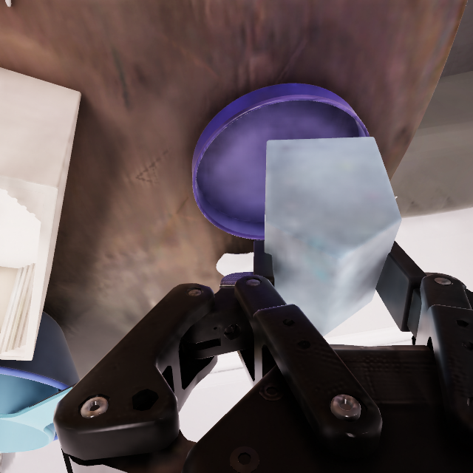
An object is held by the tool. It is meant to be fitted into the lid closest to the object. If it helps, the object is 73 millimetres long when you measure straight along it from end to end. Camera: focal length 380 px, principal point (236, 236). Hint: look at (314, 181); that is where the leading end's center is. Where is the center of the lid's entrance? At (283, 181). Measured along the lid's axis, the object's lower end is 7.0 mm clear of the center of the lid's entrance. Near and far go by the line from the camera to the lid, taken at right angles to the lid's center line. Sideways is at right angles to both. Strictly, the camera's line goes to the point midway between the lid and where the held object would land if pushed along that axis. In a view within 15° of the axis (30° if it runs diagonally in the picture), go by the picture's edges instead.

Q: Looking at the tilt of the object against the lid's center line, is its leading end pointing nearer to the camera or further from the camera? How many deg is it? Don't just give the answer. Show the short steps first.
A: Leading end at (314, 181)
50 mm back along its center line: (327, 257)
If it were straight, that would be at (347, 259)
The difference has a component of 6.8 px nearer to the camera
At about 1.32 px/mm, that's 6.8 / 1.32 = 5.2 mm
Its rear end leans asin(5.2 / 50) = 6° that way, so its leading end points further from the camera
So: further, 6°
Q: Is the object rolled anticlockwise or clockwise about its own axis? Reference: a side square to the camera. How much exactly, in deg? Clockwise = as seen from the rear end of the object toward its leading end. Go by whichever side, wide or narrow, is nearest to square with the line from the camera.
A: clockwise, 13°
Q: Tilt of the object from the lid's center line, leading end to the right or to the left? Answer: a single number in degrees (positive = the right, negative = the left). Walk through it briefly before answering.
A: Leading end at (314, 181)
50 mm back along its center line: (327, 257)
If it were straight, that would be at (347, 259)
The difference has a component of 17.7 px to the left
At about 2.46 px/mm, that's 17.7 / 2.46 = 7.2 mm
Its rear end leans asin(7.2 / 50) = 8° that way, so its leading end points to the right
So: 8
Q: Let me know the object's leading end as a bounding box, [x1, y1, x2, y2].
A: [265, 135, 374, 217]
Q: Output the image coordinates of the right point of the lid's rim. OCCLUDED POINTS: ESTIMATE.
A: (369, 146)
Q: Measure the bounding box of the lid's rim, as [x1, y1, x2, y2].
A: [195, 100, 369, 238]
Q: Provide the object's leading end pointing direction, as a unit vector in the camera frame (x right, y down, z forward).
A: [0.03, -0.73, 0.68]
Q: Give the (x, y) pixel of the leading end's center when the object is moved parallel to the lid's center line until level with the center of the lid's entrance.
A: (310, 172)
